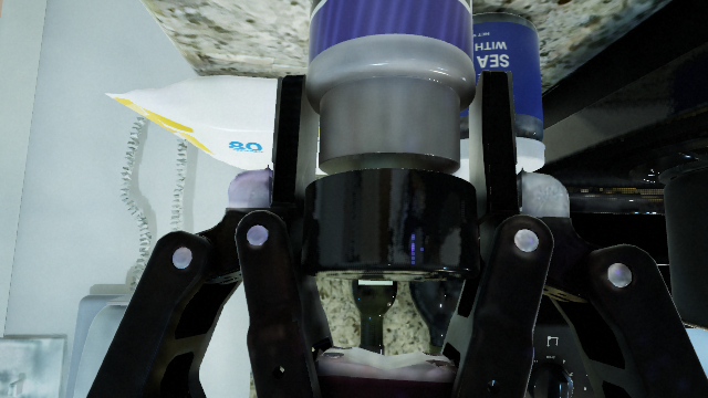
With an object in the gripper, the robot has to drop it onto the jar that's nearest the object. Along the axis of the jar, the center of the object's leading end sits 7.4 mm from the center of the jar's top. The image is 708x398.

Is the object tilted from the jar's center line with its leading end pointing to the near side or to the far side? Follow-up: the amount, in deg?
7° to the far side
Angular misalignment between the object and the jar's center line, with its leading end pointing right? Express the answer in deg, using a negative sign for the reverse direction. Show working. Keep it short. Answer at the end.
Leading end at [388, 195]
20 mm back along its center line: [388, 270]
If it were straight, that would be at [388, 270]
The difference has a component of 0.3 px right
At about 3.88 px/mm, that's 0.3 / 3.88 = 0.1 mm
Its rear end leans asin(0.1 / 20) = 0° that way
Final answer: 0
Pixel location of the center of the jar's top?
[388, 170]
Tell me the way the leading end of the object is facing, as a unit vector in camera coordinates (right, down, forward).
[0.02, -0.97, 0.25]
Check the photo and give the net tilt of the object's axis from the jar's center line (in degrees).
7
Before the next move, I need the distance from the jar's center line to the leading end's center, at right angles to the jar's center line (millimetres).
2.3
